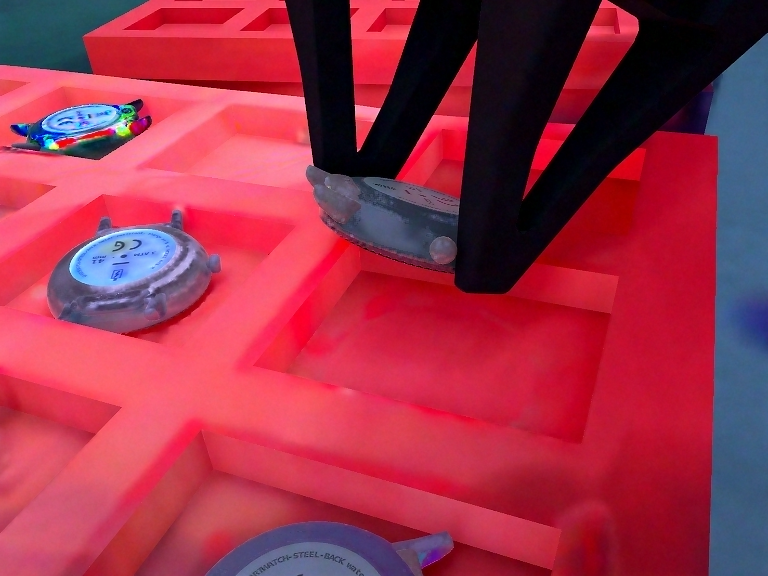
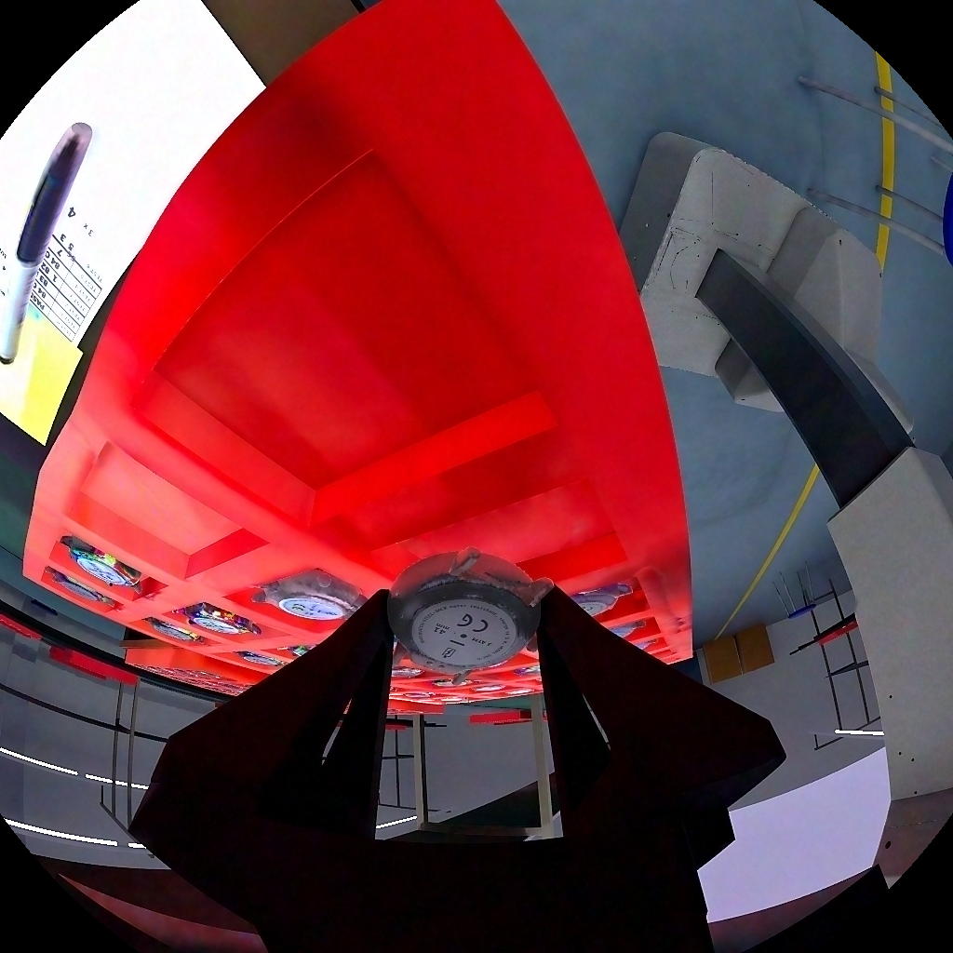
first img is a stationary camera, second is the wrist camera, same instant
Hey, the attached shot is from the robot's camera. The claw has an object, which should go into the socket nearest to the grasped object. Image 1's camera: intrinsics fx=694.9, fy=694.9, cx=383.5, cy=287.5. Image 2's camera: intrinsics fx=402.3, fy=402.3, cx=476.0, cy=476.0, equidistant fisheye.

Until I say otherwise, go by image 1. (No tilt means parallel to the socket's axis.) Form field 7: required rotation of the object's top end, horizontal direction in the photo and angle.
Left, 18°

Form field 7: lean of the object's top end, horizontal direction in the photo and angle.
Right, 18°

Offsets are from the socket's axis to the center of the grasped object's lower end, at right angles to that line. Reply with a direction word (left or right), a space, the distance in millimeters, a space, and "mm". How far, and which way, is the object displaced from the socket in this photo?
left 8.0 mm

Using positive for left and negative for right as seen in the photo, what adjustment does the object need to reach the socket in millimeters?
-8.0 mm

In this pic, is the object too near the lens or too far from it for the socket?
Too far

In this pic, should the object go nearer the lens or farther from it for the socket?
Nearer

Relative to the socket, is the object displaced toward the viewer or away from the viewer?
Away from the viewer

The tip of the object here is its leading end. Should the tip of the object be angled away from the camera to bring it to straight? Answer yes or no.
yes
